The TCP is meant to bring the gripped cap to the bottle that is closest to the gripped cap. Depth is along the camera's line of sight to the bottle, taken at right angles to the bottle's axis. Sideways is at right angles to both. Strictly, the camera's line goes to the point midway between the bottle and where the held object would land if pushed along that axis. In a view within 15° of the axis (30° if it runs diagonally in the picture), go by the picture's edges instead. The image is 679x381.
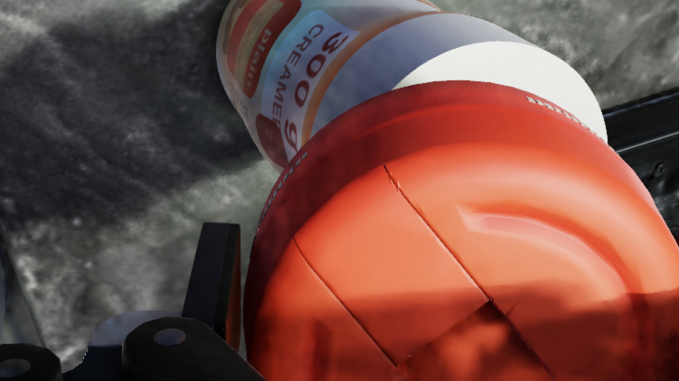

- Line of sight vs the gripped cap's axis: 30°
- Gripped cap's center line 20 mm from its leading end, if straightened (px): (491, 319)
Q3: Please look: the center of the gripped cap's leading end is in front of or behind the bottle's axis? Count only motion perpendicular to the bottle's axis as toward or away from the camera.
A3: In front
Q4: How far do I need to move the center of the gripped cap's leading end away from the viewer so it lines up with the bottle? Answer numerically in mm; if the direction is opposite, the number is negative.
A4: 16
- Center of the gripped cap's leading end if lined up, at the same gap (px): (555, 243)
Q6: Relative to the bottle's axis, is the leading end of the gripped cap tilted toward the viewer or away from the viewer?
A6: Away
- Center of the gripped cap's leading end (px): (443, 268)
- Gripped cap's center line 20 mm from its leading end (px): (461, 326)
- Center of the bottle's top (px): (480, 185)
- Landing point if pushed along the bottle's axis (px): (382, 205)
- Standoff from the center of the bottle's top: 33 mm
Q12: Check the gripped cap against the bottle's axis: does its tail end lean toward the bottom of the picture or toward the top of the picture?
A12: Down
